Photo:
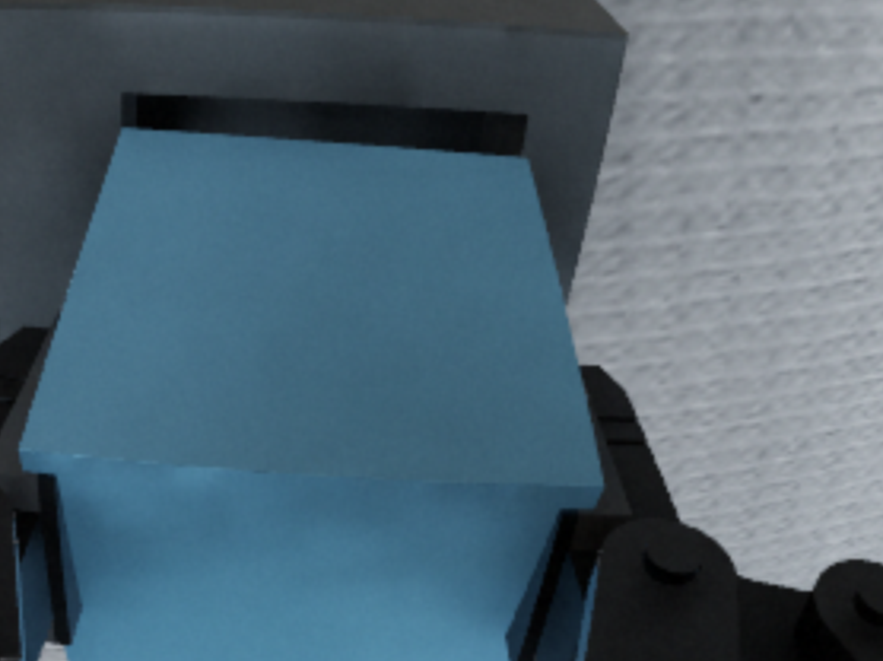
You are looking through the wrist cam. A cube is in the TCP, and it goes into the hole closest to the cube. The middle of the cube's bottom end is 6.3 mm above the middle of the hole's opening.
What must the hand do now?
Swing the cube's rear end 6° right and 6° towards the camera, pivoting on its leading end. Then guide it straight in.
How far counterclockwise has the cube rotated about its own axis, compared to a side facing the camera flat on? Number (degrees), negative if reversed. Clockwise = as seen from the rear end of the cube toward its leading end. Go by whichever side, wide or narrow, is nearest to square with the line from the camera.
-2
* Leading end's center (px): (312, 297)
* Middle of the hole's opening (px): (312, 276)
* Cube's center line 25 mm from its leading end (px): (305, 438)
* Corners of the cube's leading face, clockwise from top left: (120, 127), (528, 155), (463, 430), (138, 407)
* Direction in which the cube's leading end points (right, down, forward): [0.08, -0.59, 0.81]
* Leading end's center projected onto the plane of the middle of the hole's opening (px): (310, 272)
